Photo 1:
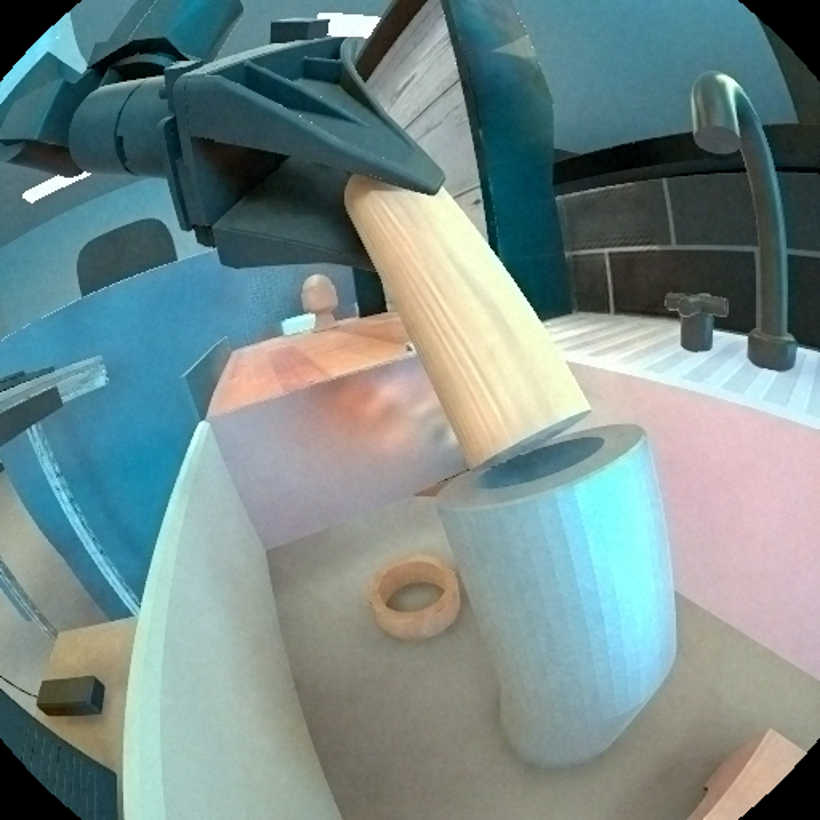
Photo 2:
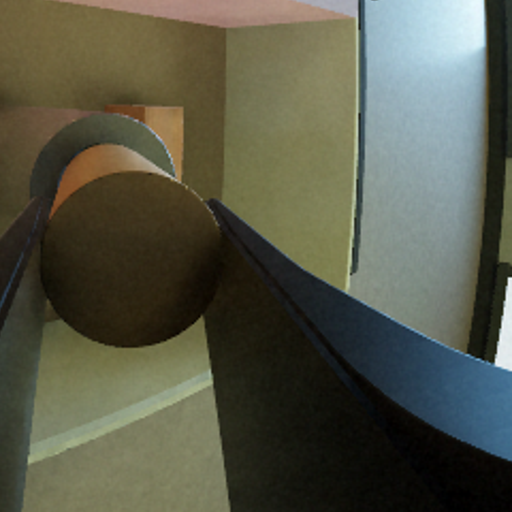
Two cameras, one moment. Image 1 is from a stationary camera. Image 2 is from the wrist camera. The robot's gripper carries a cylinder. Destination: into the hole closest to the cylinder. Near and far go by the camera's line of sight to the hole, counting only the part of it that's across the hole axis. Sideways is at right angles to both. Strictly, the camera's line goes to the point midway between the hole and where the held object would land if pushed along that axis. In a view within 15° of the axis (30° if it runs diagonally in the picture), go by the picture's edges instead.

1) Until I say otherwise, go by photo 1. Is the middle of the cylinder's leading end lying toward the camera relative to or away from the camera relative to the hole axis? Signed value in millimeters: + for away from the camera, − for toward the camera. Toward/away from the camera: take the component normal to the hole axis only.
+0.3

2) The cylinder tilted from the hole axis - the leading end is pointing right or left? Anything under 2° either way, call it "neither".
Right

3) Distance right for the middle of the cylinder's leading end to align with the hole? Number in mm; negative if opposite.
0.0

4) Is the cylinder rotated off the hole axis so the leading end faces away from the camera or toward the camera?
Toward

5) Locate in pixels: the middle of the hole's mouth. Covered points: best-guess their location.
[538, 461]

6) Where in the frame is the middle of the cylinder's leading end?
[532, 443]

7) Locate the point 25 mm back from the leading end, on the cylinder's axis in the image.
[483, 347]

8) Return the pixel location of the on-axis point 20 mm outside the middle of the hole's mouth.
[509, 374]

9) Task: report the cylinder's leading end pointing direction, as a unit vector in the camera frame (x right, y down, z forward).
[0.38, 0.87, -0.31]

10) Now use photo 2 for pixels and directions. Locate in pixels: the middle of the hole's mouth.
[105, 190]

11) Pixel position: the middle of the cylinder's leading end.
[108, 192]

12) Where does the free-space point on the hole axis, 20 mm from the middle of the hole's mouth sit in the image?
[127, 201]

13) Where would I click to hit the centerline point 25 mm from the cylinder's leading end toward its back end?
[112, 204]

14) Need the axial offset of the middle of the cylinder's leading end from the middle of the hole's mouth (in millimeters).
4.2 mm

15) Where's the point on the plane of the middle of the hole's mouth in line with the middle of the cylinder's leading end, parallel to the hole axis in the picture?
[104, 190]

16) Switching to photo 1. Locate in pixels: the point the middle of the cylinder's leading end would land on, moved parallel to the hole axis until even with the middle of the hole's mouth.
[538, 460]

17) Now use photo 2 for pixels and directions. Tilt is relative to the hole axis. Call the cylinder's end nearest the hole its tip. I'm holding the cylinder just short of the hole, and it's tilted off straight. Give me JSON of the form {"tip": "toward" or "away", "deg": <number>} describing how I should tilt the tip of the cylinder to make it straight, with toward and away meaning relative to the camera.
{"tip": "toward", "deg": 14.8}

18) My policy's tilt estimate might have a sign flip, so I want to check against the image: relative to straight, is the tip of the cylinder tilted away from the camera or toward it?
The tip is tilted away from the camera.
